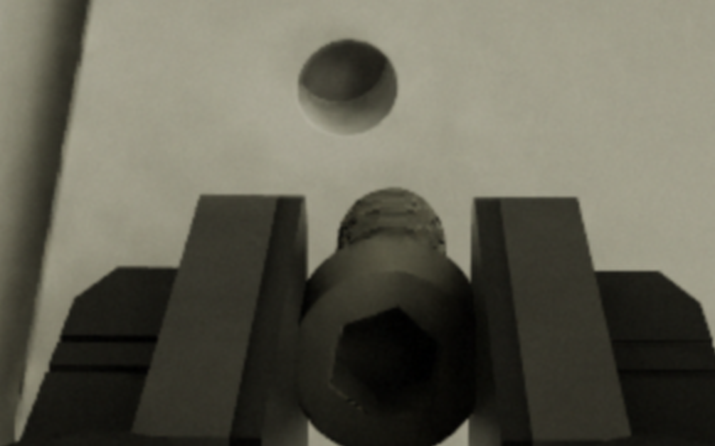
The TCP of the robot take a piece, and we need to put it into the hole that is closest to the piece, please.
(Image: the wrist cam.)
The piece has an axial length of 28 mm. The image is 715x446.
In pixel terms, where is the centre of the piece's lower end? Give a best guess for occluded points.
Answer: (391, 240)

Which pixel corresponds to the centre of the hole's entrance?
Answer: (347, 88)

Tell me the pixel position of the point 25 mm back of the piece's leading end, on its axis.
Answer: (387, 351)

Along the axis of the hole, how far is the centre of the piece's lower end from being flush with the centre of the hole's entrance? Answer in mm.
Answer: 34.3 mm

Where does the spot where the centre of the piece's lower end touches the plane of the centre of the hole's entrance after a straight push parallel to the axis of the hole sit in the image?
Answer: (354, 91)

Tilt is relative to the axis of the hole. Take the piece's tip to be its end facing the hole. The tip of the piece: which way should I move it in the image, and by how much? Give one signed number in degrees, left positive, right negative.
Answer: 4.5°

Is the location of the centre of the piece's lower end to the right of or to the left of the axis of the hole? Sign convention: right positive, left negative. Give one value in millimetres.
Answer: 0.6

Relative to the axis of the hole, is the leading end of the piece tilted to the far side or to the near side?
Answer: far side

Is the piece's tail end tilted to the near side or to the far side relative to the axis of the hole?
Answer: near side

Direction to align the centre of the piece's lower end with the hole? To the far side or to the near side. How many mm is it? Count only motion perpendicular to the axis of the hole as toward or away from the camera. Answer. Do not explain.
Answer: near side, 0.5 mm

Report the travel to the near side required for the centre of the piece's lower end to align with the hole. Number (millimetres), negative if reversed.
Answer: 0.5
